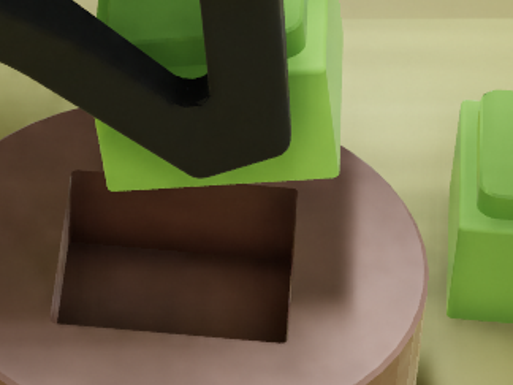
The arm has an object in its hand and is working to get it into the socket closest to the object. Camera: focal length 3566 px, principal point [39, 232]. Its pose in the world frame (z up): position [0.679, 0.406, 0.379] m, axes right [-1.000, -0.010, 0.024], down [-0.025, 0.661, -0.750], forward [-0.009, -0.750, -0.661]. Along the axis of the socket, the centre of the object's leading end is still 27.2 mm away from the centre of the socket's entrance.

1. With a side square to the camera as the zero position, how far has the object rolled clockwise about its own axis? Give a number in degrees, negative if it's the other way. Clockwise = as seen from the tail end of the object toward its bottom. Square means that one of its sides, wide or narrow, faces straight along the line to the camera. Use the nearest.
8
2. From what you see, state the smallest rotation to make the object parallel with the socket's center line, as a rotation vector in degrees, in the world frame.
[0, -10, 0]
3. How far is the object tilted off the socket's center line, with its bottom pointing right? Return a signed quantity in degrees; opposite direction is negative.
10
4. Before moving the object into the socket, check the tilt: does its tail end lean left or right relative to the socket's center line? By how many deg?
10 deg left
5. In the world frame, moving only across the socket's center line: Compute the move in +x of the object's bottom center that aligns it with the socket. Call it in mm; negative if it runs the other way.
5.7
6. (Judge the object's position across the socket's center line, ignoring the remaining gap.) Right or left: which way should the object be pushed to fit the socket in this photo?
It should be pushed to the left.
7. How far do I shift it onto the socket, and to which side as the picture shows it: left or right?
5.8 mm to the left
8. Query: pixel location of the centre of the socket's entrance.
[176, 254]
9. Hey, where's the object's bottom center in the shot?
[227, 111]
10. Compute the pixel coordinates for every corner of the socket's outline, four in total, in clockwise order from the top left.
[71, 169], [298, 188], [287, 343], [48, 323]
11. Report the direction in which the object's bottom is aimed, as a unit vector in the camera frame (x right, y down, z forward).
[0.15, 0.74, 0.65]
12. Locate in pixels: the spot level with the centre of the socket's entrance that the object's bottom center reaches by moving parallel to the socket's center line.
[216, 256]
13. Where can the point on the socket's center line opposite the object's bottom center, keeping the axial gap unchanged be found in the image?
[186, 108]
